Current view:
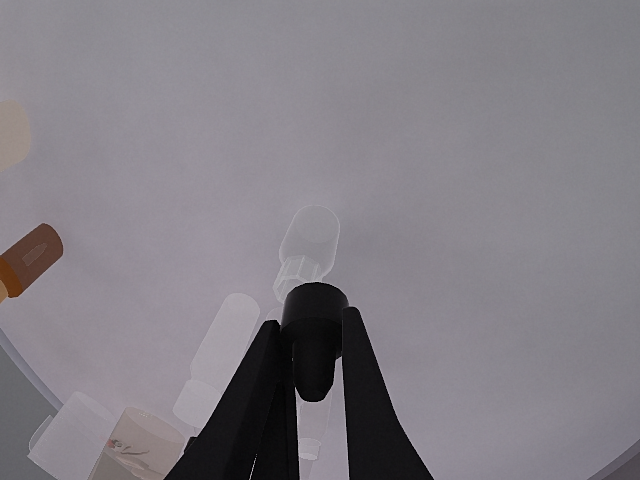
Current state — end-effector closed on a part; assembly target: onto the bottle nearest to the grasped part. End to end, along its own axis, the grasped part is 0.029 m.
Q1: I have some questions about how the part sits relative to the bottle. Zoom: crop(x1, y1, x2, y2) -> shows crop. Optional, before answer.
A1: crop(260, 240, 450, 430)
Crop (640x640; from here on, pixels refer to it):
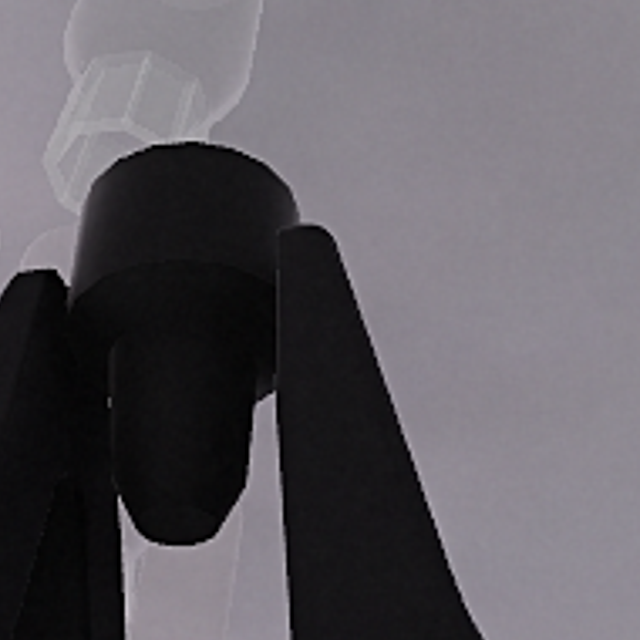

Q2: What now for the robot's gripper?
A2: Swing the part's back end 6 degrees left, pivoting on its leading end. Shift the part 7 mm left and 3 mm to the far side. Then guide it straight on.
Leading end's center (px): (190, 224)
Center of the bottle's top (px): (116, 178)
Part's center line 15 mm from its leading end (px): (181, 363)
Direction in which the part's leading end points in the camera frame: [0.04, -0.53, 0.85]
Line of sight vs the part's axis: 44 degrees
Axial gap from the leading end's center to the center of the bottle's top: 7 mm
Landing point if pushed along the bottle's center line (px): (201, 175)
